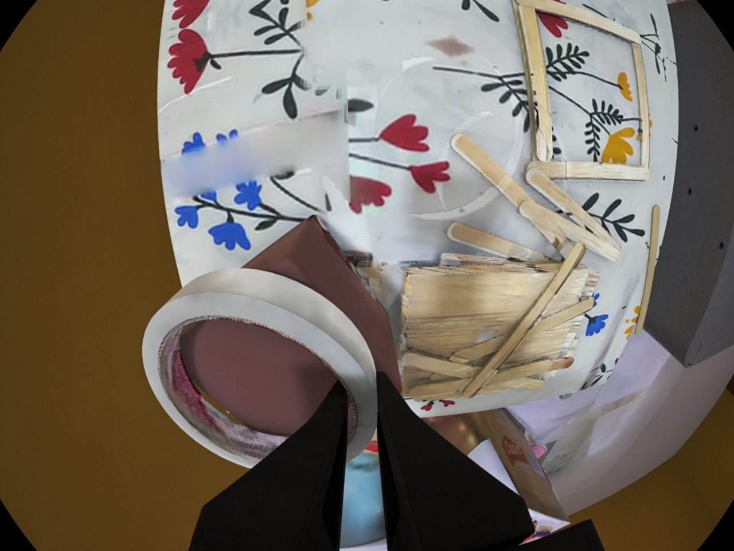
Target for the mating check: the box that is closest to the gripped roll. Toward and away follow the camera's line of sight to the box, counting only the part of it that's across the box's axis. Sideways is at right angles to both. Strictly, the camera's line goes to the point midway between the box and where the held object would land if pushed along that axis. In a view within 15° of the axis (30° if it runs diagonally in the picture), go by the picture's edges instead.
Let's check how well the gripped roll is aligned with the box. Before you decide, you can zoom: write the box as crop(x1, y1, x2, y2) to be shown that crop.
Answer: crop(40, 121, 470, 551)
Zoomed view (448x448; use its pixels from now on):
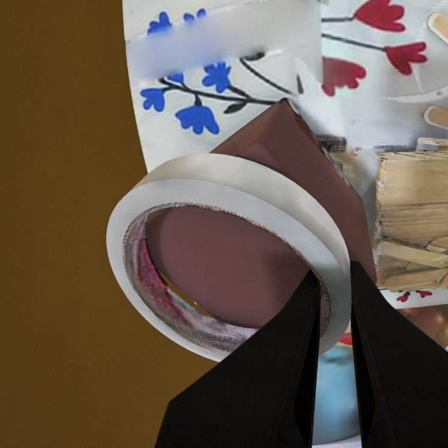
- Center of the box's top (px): [244, 269]
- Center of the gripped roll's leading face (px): [231, 269]
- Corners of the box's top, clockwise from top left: [127, 243], [257, 143], [379, 285], [241, 339]
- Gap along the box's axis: 0.25 cm
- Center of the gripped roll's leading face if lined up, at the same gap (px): [243, 274]
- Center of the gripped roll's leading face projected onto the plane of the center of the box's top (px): [233, 264]
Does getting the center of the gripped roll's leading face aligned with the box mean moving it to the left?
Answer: No
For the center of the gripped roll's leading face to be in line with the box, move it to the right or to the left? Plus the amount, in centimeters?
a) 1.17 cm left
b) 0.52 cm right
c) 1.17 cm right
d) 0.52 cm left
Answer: b
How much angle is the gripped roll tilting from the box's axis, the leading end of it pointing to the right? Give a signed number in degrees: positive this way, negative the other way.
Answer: +1
